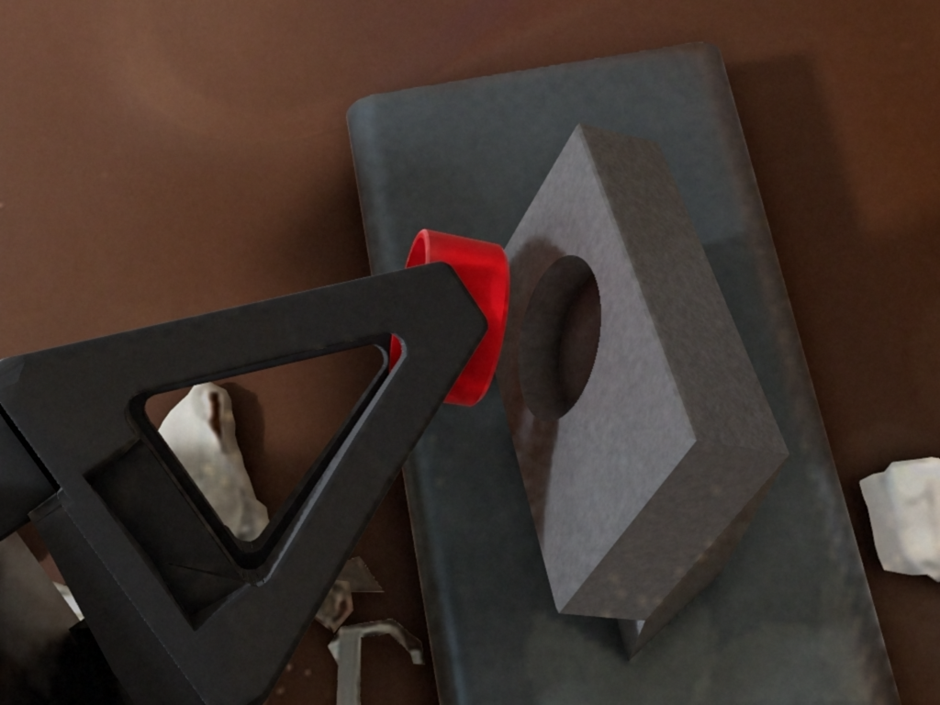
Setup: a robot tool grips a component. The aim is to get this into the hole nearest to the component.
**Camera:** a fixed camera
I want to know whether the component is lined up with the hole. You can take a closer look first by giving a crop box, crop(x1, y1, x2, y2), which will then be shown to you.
crop(400, 190, 670, 460)
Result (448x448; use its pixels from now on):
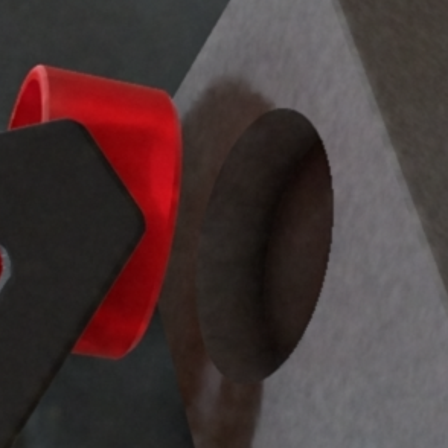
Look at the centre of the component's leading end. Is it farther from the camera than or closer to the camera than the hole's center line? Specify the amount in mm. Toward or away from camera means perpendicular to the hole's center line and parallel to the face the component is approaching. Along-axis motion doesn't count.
4.6 mm farther
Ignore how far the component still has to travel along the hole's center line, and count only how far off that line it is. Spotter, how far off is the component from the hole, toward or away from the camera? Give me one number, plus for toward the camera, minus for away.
-4.6 mm
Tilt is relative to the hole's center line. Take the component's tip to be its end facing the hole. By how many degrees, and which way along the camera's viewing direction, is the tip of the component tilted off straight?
13° toward the camera
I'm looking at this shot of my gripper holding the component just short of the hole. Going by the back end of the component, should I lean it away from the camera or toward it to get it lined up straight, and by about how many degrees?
Toward the camera, 13°
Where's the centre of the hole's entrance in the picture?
(261, 245)
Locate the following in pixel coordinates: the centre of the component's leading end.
(146, 226)
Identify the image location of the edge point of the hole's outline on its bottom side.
(236, 383)
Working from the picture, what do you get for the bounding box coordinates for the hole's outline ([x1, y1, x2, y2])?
[196, 107, 333, 384]
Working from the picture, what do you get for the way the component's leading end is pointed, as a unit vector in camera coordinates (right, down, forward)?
[0.97, 0.16, 0.20]
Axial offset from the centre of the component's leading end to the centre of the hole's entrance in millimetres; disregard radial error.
12.4 mm
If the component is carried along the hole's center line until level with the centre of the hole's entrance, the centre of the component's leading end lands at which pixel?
(242, 243)
